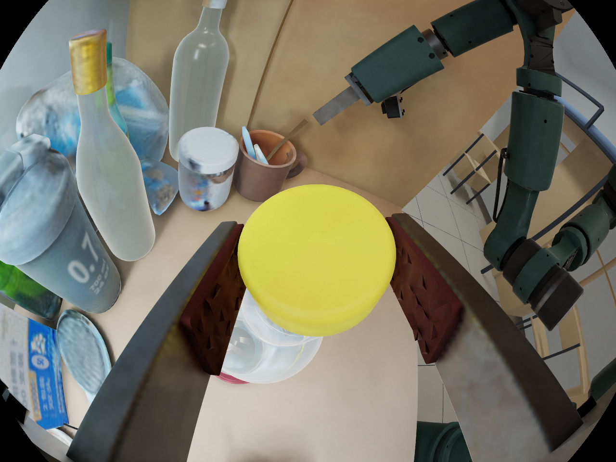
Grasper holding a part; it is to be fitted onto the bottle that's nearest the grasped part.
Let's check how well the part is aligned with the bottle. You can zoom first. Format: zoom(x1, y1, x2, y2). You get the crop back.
zoom(220, 170, 420, 370)
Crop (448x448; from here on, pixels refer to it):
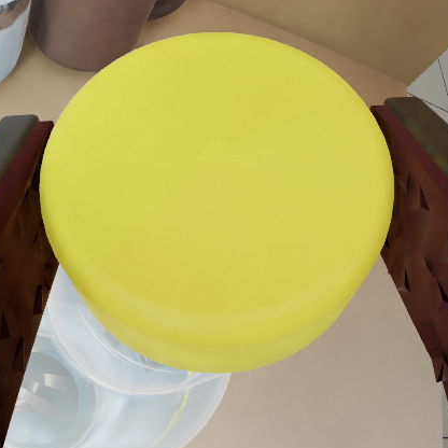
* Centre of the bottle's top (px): [174, 270]
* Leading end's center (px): [216, 223]
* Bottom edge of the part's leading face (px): [218, 374]
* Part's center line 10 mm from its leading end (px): [216, 187]
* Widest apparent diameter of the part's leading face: 299 px
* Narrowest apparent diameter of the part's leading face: 271 px
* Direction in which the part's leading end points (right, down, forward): [0.03, 0.56, 0.83]
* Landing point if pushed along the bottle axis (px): [172, 265]
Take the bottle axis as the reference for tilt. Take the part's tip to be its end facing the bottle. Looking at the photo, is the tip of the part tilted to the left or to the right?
To the right.
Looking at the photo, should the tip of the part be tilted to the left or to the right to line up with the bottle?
To the left.
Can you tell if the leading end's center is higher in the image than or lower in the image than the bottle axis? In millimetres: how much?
0.7 mm higher
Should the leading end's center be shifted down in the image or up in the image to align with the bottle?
Down
